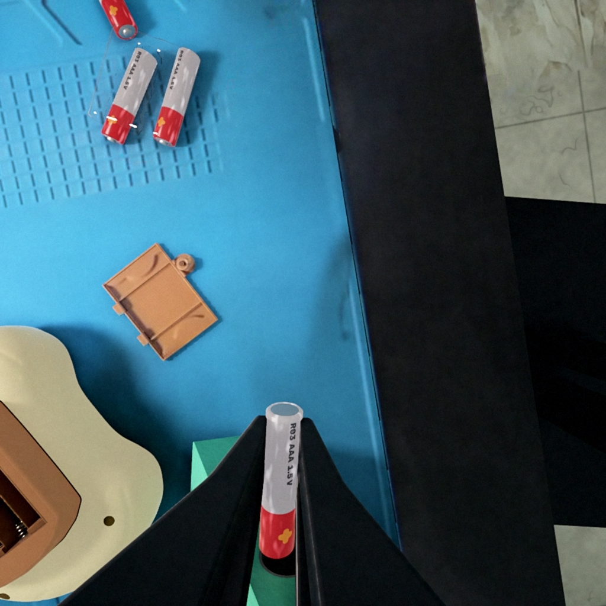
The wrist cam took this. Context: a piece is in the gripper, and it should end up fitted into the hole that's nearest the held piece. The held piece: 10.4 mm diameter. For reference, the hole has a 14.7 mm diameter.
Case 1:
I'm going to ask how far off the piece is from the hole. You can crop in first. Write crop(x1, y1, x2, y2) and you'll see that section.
crop(190, 410, 370, 590)
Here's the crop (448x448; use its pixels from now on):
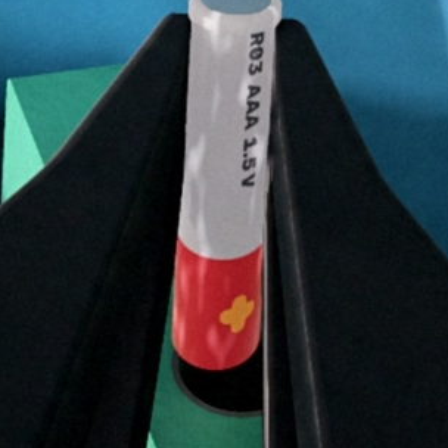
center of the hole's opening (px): (239, 362)
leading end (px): (214, 345)
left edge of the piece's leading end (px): (172, 342)
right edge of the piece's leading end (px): (257, 347)
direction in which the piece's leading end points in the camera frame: [-0.06, 0.99, 0.15]
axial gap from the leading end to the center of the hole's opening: 2.1 mm
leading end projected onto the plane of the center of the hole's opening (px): (213, 361)
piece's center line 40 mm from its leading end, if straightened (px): (236, 18)
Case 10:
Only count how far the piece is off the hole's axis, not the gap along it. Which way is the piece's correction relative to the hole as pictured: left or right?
Right
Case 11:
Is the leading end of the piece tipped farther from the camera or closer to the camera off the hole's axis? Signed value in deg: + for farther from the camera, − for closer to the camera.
5
